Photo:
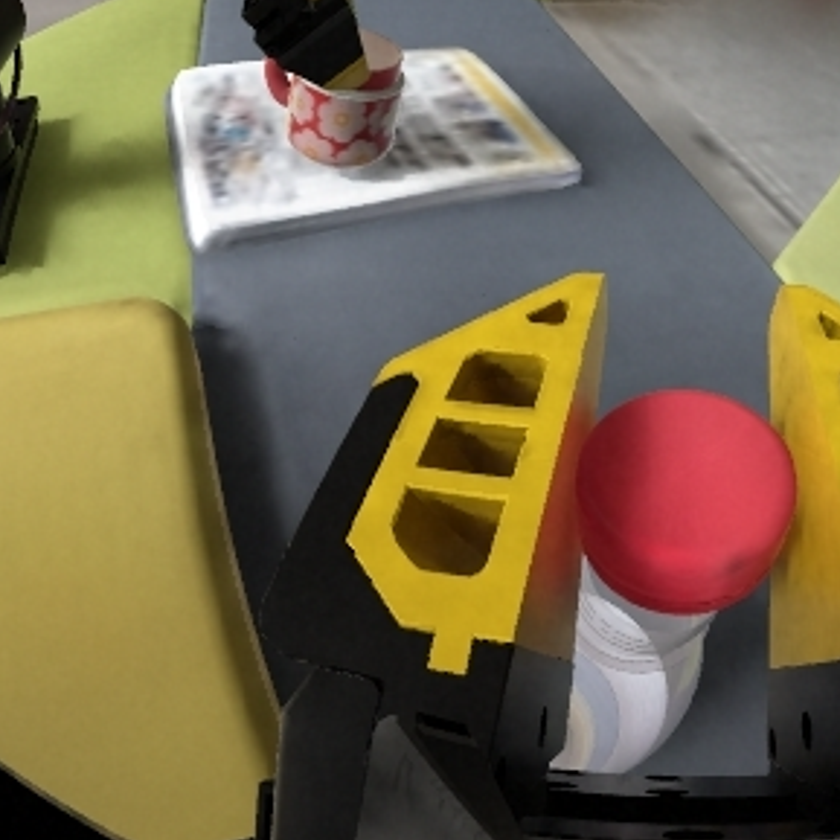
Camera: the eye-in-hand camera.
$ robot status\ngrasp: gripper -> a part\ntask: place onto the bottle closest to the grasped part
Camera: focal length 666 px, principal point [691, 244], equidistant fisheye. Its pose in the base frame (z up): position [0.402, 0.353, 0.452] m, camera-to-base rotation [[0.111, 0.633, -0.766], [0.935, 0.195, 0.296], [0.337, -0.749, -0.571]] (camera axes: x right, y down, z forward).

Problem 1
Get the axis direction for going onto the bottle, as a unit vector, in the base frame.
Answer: [0.00, 0.00, -1.00]

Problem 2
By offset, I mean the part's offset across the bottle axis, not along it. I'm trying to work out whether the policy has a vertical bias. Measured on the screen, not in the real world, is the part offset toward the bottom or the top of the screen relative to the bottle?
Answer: Bottom

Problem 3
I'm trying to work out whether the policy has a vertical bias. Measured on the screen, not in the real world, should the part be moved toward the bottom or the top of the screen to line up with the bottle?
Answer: Top

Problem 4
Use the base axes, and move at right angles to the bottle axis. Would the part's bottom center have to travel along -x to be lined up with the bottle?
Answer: yes

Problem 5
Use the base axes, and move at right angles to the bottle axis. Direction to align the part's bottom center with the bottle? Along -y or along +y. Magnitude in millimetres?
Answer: 3.0 mm +y

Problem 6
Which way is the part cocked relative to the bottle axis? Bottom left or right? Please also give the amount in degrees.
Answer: 15° right

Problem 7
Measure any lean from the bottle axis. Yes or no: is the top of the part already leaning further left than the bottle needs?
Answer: yes

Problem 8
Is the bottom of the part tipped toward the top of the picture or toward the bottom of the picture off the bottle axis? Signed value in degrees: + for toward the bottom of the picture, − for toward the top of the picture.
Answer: 1

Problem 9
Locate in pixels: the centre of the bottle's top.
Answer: [654, 571]

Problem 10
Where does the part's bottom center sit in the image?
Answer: [680, 525]

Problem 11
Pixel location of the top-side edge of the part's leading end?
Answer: [681, 446]

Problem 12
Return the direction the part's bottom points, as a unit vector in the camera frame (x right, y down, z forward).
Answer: [-0.08, 0.80, 0.59]

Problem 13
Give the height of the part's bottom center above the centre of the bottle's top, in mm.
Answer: 22.8

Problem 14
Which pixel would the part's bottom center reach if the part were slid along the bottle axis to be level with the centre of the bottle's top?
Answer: [639, 579]
